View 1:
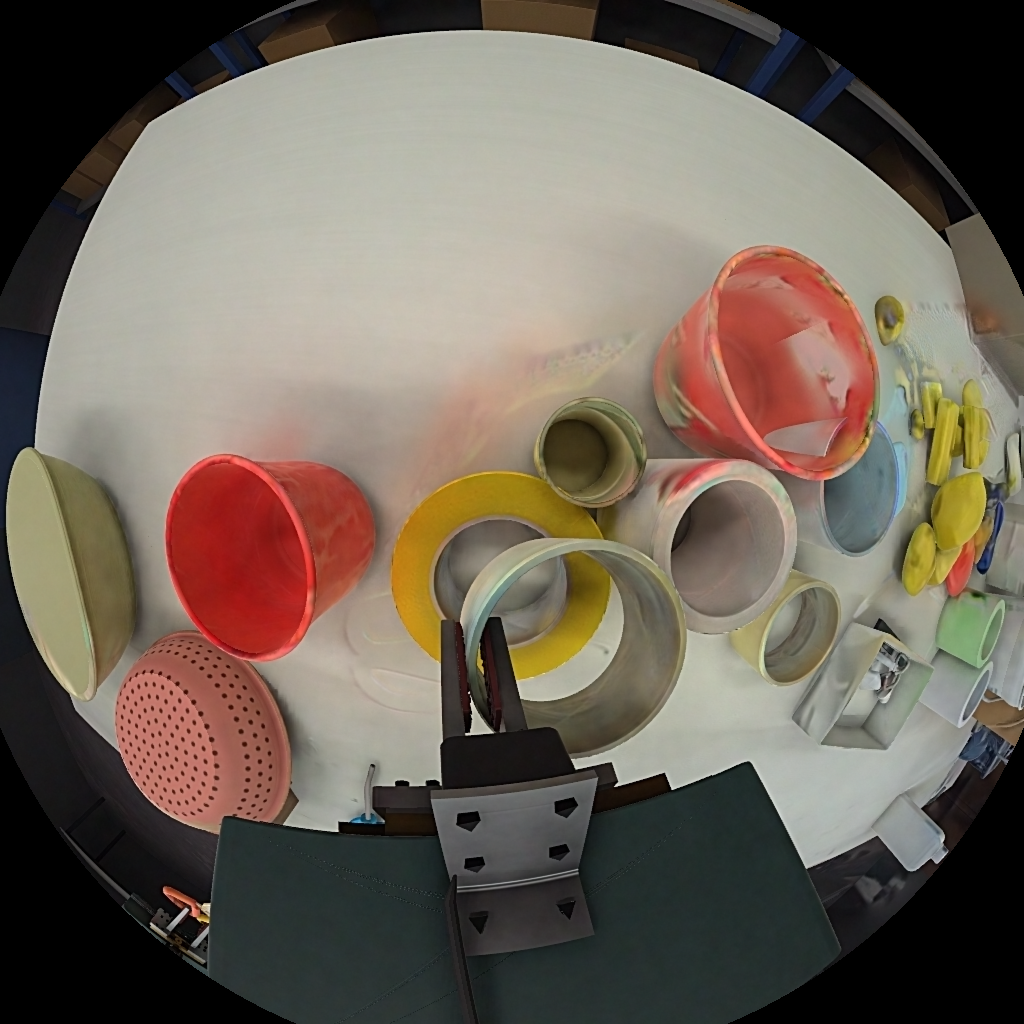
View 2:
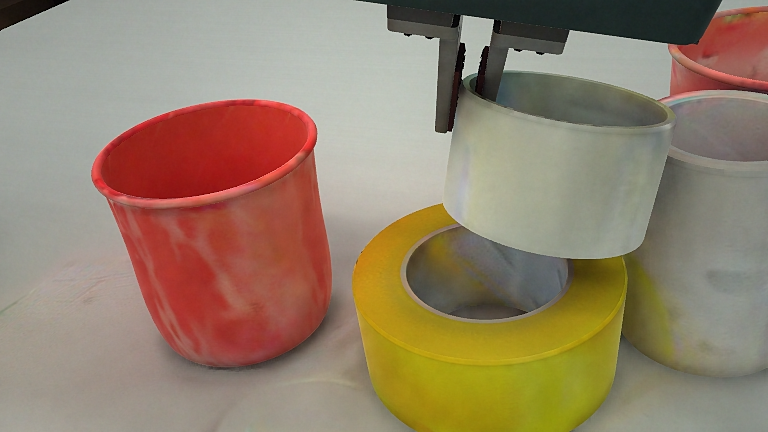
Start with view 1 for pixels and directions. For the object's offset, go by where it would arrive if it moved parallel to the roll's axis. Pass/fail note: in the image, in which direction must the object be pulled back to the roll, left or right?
Left
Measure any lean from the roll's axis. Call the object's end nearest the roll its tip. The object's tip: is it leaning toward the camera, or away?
away
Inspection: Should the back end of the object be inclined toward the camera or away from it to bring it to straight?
The back end should be inclined 10° away from the camera.
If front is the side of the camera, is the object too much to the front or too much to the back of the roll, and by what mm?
Too much to the back, 11 mm.
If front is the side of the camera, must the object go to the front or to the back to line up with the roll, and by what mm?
To the front, 11 mm.
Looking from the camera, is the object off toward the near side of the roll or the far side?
Far side
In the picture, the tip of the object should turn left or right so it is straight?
right
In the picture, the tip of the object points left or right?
left
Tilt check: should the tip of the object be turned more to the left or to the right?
right
